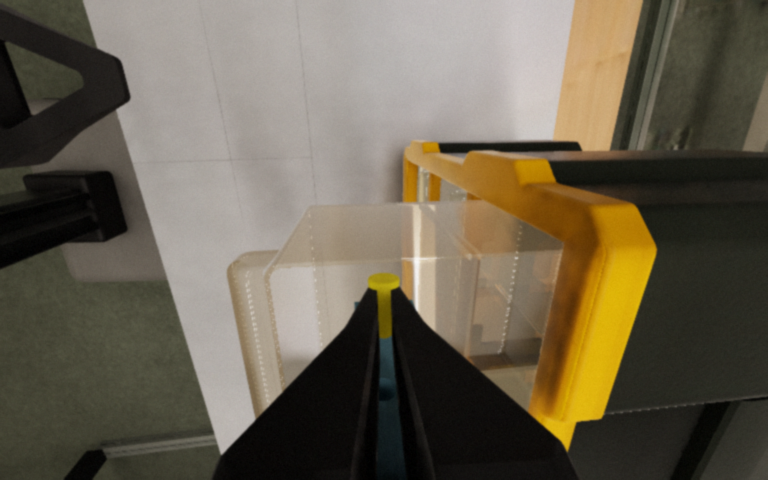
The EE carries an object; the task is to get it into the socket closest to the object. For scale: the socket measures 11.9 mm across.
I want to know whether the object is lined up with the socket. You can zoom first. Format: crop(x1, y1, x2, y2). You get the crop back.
crop(280, 230, 480, 430)
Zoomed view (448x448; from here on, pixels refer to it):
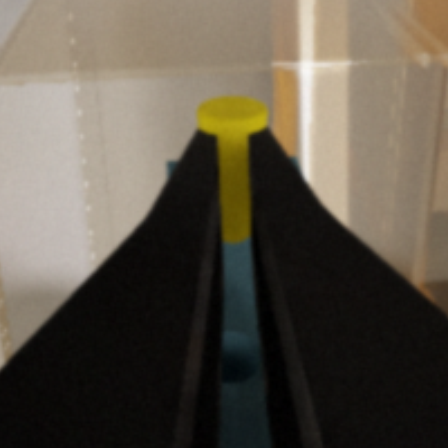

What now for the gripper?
Swing the object's tail end 6° toward the camera, pivoting on its leading end. Then push it straight in.
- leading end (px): [232, 238]
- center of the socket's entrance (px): [229, 356]
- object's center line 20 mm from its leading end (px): [232, 130]
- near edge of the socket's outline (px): [228, 383]
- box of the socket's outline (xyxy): [197, 331, 261, 383]
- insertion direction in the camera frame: [-0.02, 0.94, 0.34]
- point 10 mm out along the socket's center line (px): [230, 313]
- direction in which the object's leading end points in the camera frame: [0.00, 0.97, 0.24]

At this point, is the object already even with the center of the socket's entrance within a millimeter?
no
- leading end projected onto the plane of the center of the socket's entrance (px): [229, 354]
